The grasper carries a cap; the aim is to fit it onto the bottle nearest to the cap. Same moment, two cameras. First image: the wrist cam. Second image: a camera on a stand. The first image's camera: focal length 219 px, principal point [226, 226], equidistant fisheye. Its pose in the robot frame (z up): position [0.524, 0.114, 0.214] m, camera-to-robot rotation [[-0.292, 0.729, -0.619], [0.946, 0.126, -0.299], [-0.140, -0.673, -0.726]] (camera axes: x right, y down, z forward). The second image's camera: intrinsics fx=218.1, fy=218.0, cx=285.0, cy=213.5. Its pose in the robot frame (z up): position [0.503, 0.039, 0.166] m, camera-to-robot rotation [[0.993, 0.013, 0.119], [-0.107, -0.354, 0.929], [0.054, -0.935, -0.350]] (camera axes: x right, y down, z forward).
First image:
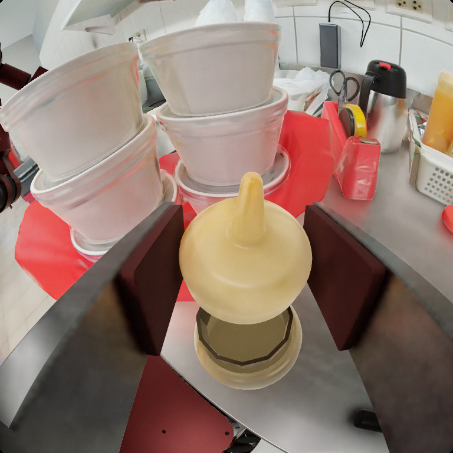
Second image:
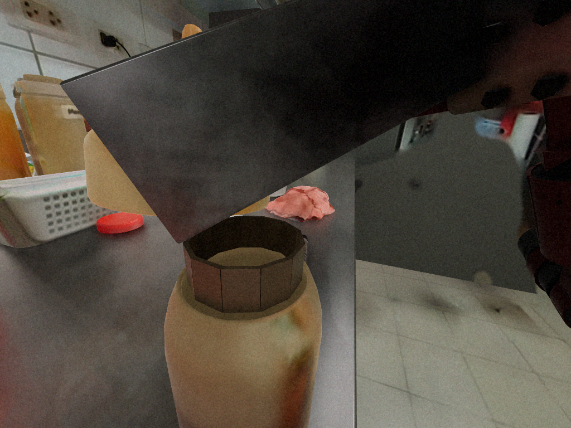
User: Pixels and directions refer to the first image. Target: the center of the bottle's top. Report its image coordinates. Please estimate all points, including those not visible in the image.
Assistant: [243, 317]
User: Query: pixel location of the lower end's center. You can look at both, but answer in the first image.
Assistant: [244, 266]
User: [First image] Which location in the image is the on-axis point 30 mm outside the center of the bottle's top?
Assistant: [235, 279]
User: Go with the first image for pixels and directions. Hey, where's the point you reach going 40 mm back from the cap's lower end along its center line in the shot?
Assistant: [252, 179]
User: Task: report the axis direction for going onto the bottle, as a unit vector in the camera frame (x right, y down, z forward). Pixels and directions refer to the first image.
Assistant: [0.14, 0.67, 0.73]
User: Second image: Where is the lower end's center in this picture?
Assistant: [191, 199]
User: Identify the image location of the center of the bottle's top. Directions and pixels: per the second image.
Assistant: [246, 235]
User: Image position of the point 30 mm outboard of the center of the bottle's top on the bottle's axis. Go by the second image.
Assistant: [245, 134]
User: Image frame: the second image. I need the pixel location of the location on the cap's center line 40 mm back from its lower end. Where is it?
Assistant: [193, 32]
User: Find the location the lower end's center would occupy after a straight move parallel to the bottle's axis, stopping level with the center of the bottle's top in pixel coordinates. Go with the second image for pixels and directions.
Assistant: [195, 239]
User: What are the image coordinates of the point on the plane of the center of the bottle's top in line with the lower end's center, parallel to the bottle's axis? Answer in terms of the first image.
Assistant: [246, 282]
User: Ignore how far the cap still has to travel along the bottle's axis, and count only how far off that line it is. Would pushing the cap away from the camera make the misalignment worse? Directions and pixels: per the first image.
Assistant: Yes
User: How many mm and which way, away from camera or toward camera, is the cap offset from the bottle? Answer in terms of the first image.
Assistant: 14 mm away from the camera.
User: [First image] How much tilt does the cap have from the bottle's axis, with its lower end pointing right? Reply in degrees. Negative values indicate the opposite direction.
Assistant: -6
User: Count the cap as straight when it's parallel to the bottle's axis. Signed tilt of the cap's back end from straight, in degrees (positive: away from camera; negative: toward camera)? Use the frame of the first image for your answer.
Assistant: -6°
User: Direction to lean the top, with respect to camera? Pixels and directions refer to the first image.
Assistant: Away from the camera.
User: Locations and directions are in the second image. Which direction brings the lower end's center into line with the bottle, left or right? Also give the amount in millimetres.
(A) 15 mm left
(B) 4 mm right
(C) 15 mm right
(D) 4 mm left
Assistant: C
